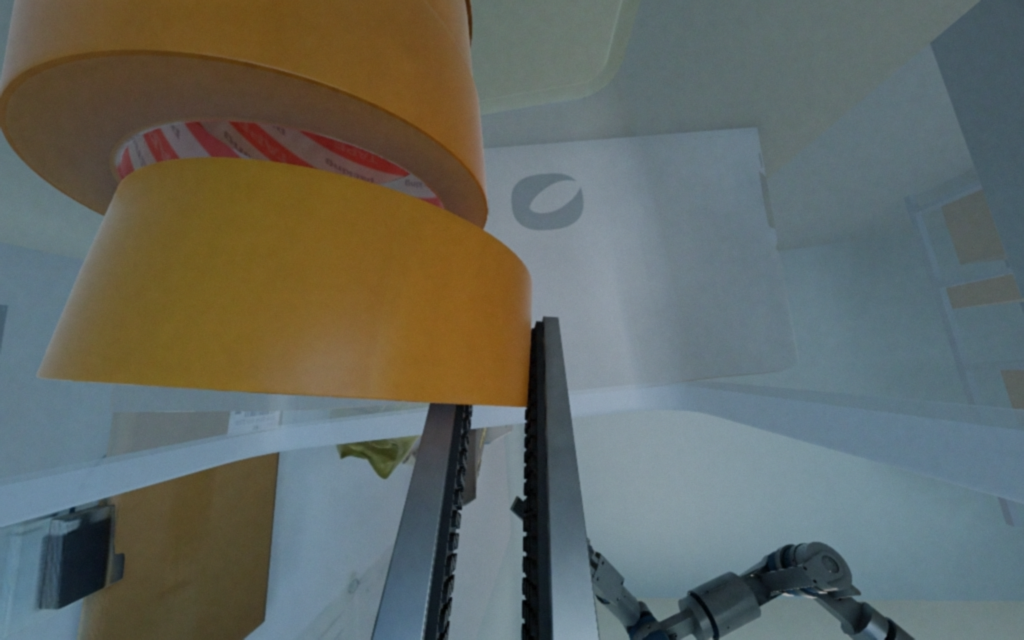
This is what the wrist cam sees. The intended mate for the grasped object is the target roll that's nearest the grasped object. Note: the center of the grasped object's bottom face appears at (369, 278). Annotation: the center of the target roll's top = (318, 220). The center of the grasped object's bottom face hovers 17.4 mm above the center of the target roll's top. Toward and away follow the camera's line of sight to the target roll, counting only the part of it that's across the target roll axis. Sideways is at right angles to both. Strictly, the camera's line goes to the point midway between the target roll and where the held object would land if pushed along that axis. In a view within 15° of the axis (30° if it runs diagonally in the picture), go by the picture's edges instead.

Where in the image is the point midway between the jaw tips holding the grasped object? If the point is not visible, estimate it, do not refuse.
(503, 341)

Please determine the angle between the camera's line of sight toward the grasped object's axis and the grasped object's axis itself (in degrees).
71.4°

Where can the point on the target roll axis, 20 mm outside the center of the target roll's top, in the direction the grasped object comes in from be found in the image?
(317, 284)

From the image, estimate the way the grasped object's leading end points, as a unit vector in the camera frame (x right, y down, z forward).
[0.06, -0.97, 0.25]

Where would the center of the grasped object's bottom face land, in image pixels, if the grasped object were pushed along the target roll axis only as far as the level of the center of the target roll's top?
(368, 225)

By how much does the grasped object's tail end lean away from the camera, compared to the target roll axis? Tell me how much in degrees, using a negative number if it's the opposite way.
-0.8
